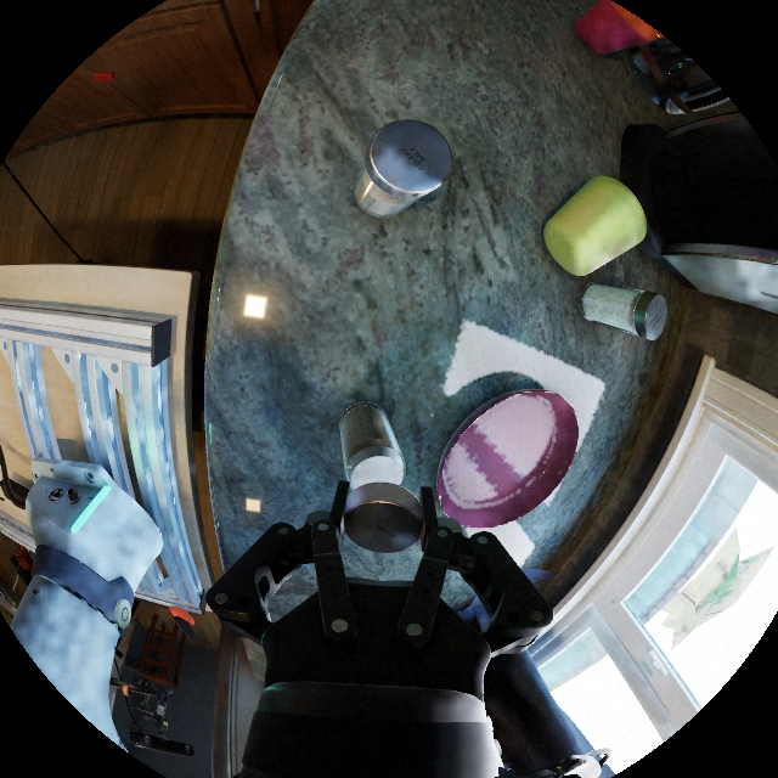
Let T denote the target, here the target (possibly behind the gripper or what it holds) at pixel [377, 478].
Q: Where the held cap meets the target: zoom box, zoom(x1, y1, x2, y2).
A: zoom(280, 400, 440, 560)
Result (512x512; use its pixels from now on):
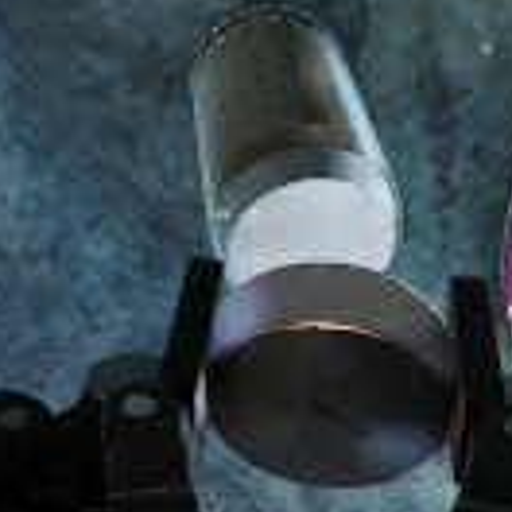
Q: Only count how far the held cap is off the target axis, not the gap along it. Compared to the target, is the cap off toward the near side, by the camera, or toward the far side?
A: Toward the near side, 6.5 mm.
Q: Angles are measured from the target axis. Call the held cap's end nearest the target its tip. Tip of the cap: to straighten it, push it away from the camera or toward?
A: Toward
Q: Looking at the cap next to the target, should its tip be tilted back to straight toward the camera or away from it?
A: Its tip should be tilted back toward the camera.
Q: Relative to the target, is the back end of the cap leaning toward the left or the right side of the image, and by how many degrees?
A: Toward the left side, 15 degrees
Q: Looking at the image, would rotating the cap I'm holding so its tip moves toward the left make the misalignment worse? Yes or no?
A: No
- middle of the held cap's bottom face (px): (331, 354)
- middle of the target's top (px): (312, 251)
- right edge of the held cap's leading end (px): (454, 342)
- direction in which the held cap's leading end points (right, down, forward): [0.07, -0.36, 0.93]
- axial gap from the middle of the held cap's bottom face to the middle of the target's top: 37.9 mm
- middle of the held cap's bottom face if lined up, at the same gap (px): (347, 374)
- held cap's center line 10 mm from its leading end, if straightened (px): (341, 392)
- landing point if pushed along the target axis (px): (298, 231)
